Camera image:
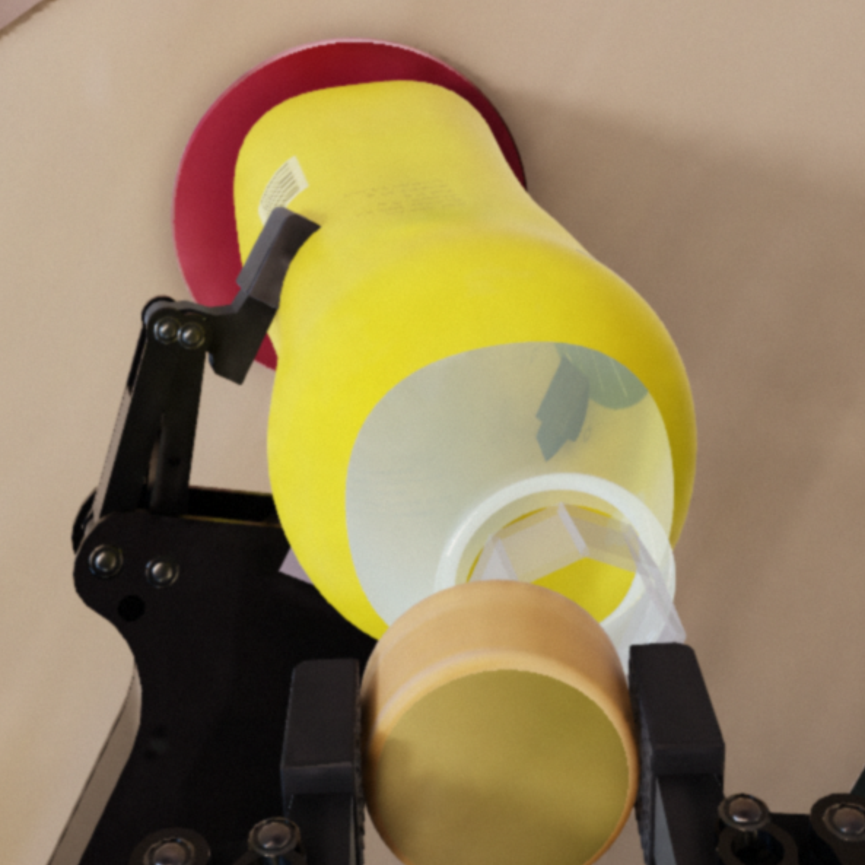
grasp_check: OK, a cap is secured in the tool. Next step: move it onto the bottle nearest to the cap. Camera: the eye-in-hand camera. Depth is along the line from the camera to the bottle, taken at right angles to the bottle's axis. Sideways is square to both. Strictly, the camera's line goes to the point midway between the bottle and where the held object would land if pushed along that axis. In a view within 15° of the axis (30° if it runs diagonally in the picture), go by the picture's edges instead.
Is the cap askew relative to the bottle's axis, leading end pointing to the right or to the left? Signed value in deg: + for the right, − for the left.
8
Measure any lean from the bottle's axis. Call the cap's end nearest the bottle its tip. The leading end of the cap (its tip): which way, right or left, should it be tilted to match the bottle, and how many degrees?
Left, 8°
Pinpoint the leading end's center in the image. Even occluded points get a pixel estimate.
[493, 698]
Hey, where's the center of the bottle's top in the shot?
[583, 644]
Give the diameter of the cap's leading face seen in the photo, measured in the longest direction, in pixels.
266
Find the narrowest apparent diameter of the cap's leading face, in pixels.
235
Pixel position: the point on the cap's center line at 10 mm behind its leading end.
[498, 748]
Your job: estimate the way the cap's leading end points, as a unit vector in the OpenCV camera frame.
[-0.04, -0.24, 0.97]
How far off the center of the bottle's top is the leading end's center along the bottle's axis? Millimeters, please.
3.8 mm
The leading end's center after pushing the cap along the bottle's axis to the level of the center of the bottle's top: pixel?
[487, 681]
